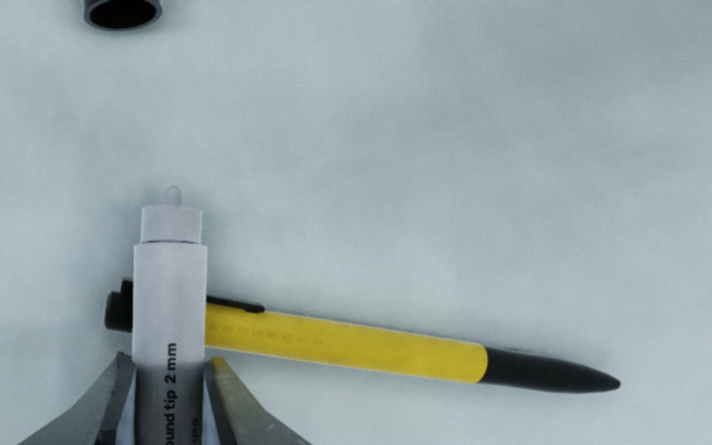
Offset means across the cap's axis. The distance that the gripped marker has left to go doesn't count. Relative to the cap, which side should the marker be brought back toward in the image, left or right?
Left
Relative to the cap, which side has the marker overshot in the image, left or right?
Right
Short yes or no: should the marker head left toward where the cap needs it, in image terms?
Yes
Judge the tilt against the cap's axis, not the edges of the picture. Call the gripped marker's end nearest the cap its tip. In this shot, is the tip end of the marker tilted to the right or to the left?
It's tilted to the right.
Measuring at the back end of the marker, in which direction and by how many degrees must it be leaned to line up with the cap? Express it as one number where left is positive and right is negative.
-6°
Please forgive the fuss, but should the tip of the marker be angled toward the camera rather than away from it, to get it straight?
Yes
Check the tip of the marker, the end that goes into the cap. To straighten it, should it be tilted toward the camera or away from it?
Toward the camera
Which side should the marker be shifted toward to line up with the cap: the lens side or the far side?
the far side
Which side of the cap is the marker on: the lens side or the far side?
the lens side
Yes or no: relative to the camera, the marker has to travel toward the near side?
No
